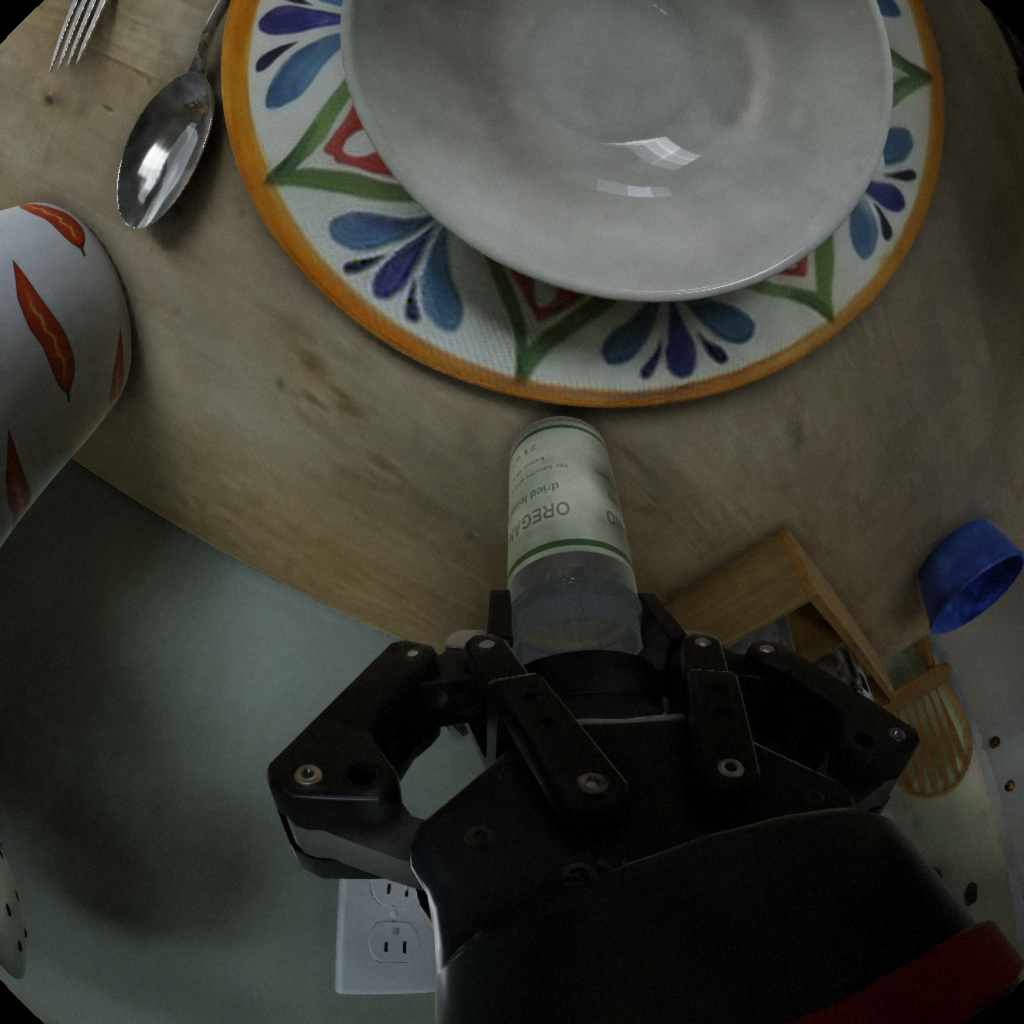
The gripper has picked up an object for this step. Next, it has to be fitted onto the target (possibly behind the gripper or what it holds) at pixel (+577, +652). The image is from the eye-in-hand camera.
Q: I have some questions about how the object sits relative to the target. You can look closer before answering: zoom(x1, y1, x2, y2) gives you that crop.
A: zoom(460, 560, 730, 830)
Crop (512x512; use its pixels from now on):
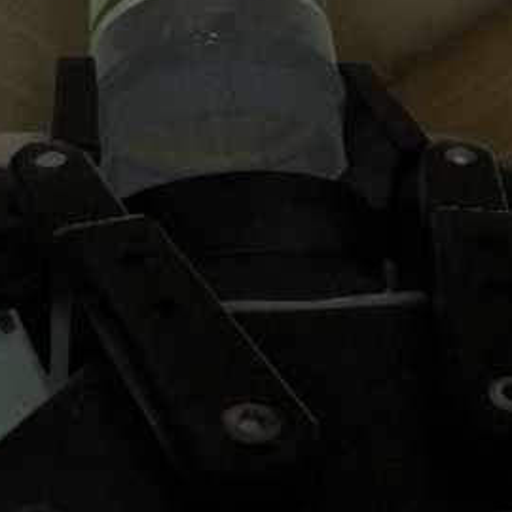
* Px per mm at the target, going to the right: 5.8
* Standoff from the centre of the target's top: 12 mm
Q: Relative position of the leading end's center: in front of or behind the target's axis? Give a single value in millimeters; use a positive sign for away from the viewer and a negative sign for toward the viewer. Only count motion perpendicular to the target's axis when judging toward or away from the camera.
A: 3
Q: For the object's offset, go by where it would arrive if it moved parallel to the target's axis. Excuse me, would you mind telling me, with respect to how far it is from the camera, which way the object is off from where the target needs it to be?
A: Too far from the camera
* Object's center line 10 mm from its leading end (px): [234, 295]
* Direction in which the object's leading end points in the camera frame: [-0.01, -0.69, 0.72]
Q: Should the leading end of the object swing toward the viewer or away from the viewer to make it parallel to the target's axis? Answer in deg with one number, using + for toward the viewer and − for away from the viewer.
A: 0.1
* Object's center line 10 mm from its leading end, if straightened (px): [234, 295]
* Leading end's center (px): [229, 242]
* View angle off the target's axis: 61.1°
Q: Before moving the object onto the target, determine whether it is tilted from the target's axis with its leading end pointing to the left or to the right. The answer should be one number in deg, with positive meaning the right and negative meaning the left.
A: -0.1
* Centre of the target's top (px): [222, 174]
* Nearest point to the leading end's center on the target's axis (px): [227, 234]
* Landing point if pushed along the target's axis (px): [223, 182]
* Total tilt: 0.2°
